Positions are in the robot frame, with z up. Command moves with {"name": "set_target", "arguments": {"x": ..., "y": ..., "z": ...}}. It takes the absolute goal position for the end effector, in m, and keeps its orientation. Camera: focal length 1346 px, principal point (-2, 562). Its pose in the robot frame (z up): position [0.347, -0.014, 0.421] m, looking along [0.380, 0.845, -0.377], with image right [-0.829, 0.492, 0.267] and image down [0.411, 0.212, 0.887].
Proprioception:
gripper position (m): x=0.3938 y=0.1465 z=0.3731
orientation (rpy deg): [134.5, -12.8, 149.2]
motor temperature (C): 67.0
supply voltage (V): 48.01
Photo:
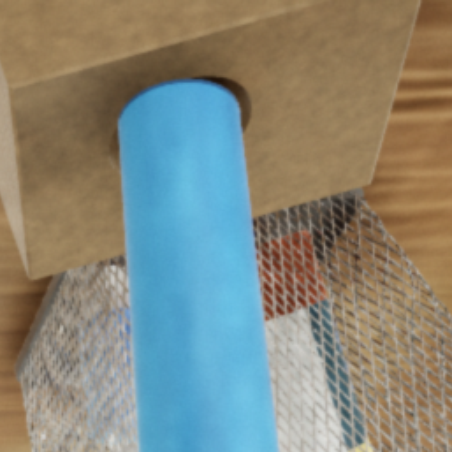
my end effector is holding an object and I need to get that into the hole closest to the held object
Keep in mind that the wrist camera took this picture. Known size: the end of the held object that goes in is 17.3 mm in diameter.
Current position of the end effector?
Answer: x=0.3938 y=0.1465 z=0.3731
